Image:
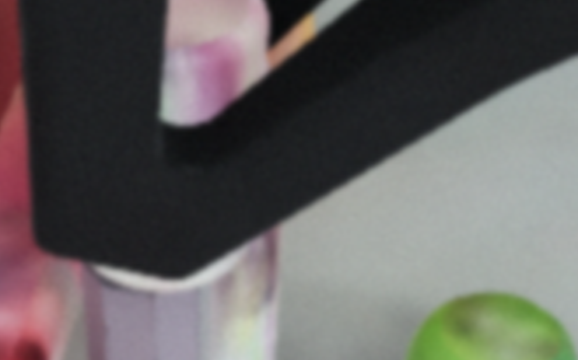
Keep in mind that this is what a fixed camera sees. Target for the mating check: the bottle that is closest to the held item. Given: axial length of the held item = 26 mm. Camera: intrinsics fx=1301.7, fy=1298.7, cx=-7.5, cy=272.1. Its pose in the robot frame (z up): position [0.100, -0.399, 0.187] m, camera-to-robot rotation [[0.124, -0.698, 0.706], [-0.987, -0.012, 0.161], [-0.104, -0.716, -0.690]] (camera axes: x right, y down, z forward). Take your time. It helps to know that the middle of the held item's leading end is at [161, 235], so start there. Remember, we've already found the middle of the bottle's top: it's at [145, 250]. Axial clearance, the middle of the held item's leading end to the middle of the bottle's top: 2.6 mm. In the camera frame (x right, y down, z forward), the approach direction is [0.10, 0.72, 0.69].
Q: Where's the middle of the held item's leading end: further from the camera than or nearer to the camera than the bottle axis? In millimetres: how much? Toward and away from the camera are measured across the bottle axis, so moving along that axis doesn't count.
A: 0.8 mm nearer
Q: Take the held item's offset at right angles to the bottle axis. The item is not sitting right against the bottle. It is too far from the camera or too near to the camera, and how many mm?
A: Too near to the camera, by 0.8 mm.
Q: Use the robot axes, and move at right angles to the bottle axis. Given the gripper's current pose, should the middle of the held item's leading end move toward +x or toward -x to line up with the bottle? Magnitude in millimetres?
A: 0.7 mm +x
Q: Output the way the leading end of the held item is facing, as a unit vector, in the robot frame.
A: [-0.01, 0.03, -1.00]
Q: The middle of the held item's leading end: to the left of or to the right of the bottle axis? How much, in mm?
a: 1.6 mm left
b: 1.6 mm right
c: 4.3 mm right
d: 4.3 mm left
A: b
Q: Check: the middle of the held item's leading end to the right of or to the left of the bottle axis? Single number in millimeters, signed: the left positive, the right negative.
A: -1.6
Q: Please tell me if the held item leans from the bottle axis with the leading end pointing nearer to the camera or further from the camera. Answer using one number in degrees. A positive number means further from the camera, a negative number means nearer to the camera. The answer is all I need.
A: 0
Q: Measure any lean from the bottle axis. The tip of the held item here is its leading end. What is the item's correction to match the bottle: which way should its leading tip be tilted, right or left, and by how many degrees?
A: Right, 2 degrees
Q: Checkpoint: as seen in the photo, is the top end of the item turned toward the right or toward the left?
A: right
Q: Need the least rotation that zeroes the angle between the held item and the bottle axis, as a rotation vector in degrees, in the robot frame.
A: [-2, 0, 0]
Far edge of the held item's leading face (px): [159, 179]
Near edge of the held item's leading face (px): [163, 297]
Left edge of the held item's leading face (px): [73, 236]
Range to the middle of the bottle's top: 12.8 cm
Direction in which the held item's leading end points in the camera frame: [0.07, 0.72, 0.69]
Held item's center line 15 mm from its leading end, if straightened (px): [159, 110]
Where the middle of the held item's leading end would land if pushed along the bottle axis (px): [162, 255]
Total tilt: 2 degrees
